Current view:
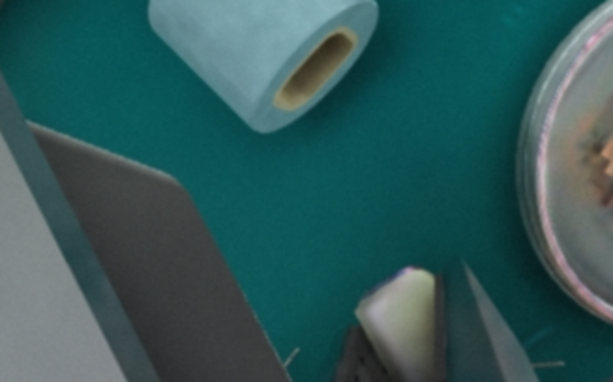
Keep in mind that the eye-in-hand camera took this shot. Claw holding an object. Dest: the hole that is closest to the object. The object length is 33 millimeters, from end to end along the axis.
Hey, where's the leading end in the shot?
(390, 285)
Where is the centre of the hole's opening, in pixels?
(317, 70)
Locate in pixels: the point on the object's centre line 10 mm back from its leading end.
(416, 329)
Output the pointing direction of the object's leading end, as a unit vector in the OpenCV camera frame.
[-0.50, -0.84, 0.22]
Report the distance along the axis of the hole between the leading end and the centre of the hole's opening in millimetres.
38 mm
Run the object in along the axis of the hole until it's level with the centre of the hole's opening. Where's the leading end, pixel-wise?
(248, 142)
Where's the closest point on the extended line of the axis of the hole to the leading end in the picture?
(461, 214)
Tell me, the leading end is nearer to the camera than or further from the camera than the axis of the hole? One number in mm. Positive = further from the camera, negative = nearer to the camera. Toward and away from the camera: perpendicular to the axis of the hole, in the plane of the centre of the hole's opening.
1
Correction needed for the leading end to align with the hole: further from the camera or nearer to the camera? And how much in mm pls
1 mm nearer
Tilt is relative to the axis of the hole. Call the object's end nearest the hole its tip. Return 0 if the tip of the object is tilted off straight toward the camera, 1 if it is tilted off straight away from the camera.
1
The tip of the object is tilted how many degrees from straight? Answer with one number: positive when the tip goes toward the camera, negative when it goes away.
-15.1°
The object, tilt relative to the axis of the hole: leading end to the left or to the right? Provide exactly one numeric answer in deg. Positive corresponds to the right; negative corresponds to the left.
13.7
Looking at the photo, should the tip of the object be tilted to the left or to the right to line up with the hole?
To the left.
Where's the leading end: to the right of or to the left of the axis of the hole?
left
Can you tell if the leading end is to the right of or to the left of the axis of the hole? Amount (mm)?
19 mm left
